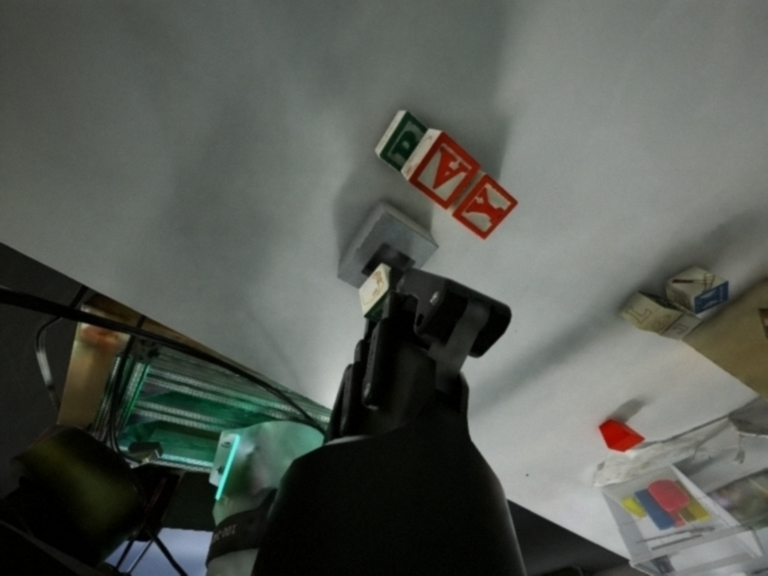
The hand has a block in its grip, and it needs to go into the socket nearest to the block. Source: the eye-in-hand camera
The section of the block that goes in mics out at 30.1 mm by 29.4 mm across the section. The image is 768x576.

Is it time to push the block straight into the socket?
No. Tilt the block's rear end 5° left and 6° to the near side, pivoting on its leading end. Twist it 3° counterclockwise, as seen from its rear end. Shift the block 5.5 mm right and 8.5 mm to the near side. Then guide it straight in.
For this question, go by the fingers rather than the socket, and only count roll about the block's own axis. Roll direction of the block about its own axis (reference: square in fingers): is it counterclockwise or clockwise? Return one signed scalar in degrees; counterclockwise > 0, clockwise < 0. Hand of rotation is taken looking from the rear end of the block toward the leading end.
-11
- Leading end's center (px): x=384, y=284
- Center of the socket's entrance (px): x=388, y=267
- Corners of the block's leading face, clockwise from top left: x=381, y=261, x=411, y=278, x=387, y=303, x=358, y=289
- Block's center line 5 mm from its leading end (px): x=386, y=288
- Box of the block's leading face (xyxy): [358, 261, 411, 303]
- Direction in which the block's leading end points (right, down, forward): [-0.19, -0.61, 0.77]
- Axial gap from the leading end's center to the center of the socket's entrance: 10.0 mm
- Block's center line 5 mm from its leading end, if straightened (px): x=385, y=287
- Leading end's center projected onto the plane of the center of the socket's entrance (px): x=383, y=277
